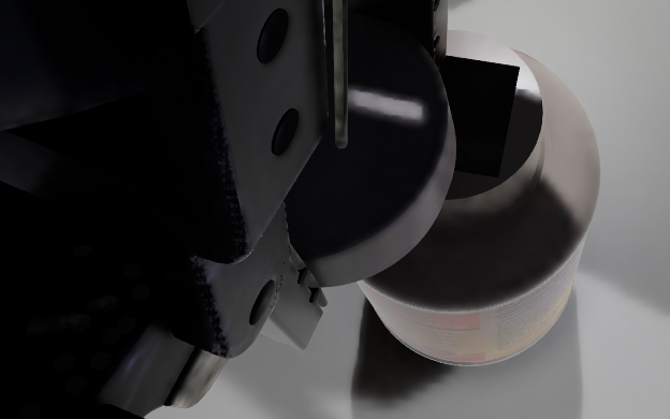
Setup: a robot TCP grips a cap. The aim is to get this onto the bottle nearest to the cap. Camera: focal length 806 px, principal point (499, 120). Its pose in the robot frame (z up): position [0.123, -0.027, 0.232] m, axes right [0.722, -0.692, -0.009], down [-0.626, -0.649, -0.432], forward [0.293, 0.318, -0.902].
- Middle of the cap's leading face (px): (332, 171)
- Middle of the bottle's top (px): (448, 110)
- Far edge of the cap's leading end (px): (308, 76)
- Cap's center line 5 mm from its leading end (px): (324, 157)
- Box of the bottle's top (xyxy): [353, 29, 543, 200]
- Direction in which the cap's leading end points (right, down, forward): [0.06, 0.47, 0.88]
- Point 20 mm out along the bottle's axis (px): (439, 49)
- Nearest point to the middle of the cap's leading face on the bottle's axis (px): (445, 90)
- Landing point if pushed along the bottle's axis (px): (341, 188)
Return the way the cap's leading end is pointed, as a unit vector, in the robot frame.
[0.01, -0.07, -1.00]
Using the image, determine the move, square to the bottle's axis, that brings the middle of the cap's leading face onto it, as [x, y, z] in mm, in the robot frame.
[21.9, -1.5, 0.0]
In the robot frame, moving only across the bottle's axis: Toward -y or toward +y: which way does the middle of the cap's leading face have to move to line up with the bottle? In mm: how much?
-y, 1.5 mm
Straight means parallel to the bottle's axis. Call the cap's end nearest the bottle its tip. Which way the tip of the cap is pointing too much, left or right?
It points too much to the right.
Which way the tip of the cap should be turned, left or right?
It should be turned to the left.
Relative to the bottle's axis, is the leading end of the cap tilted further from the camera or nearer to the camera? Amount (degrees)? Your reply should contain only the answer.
Nearer, 4°
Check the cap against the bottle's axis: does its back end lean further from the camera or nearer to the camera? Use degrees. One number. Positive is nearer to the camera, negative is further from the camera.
-4
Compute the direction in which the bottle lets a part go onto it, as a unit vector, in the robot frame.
[0.00, 0.00, -1.00]
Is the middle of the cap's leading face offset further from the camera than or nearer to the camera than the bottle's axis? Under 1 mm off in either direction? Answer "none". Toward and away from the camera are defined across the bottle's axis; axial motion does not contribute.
Nearer
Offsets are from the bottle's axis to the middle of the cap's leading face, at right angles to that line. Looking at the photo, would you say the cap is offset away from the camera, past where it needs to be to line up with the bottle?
No
